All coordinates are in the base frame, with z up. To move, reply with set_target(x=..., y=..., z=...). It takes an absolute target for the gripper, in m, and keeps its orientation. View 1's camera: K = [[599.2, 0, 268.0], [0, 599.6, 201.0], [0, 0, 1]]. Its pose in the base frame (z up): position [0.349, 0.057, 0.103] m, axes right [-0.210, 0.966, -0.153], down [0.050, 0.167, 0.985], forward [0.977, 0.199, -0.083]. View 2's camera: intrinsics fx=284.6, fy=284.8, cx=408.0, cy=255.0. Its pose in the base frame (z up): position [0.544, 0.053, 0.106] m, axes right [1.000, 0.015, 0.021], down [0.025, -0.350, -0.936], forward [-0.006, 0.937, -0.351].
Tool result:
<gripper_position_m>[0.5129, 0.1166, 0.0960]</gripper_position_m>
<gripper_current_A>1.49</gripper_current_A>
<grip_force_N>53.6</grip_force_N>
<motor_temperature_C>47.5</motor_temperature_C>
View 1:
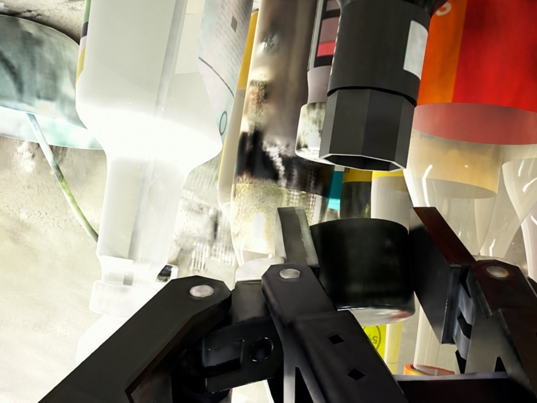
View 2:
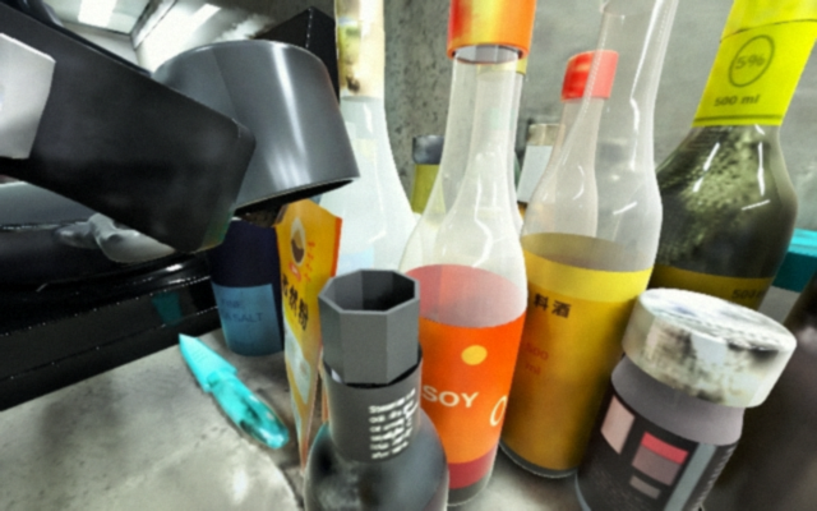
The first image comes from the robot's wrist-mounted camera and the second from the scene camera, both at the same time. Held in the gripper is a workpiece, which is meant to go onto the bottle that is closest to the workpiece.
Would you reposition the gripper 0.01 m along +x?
set_target(x=0.5229, y=0.1166, z=0.0960)

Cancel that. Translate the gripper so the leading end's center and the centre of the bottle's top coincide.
set_target(x=0.5299, y=0.1229, z=0.0711)
